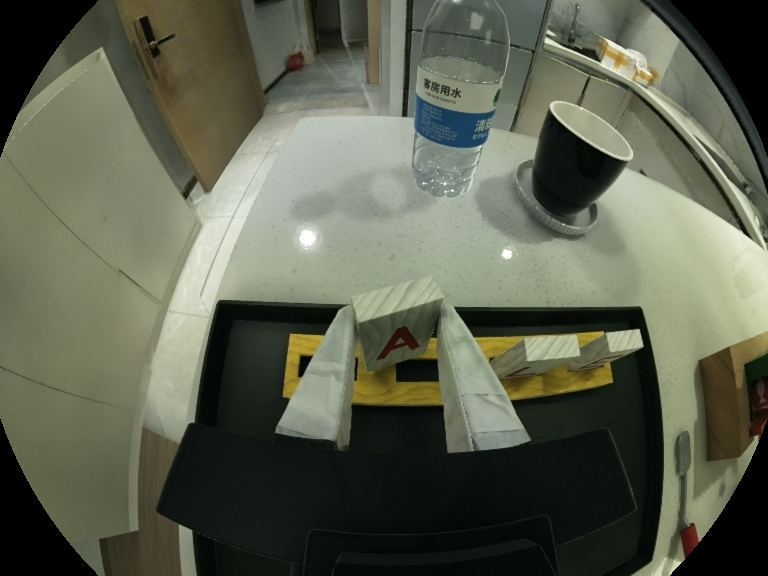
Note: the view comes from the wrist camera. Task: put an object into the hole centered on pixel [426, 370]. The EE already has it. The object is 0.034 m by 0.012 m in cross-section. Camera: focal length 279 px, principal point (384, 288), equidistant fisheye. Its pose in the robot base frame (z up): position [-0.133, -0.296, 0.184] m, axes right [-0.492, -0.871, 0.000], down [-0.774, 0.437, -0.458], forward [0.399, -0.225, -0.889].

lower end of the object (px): (393, 353)
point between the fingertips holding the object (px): (398, 317)
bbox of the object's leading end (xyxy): [360, 335, 426, 372]
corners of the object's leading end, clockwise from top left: (360, 353), (418, 335), (426, 353), (366, 372)
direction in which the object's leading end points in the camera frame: [0.00, 0.58, 0.81]
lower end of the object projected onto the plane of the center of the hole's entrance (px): (392, 358)
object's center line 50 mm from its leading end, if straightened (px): (397, 322)

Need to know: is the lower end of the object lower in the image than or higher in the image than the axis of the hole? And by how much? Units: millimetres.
higher, 7.3 mm

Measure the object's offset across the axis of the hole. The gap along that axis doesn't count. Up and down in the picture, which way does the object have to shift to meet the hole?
Down

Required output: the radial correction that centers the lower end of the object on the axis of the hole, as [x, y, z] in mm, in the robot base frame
[-16.0, -13.5, 0.0]

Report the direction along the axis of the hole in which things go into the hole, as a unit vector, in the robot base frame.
[0.00, 0.00, -1.00]

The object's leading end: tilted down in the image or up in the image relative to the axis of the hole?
down

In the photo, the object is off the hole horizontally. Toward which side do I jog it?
The right side

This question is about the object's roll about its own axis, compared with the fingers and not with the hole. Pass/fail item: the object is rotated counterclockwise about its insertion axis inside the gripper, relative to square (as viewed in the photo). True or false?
True

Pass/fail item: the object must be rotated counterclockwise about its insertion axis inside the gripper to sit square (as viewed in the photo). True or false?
False

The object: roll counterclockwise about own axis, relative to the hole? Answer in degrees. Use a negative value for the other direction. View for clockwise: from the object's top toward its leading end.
20

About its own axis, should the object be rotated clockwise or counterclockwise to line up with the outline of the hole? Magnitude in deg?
clockwise, 20°

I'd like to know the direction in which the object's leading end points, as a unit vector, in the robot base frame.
[-0.12, 0.07, -0.99]

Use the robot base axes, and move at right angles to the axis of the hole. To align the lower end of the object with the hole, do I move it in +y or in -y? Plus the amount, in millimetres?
-y, 13.5 mm
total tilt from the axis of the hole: 8°
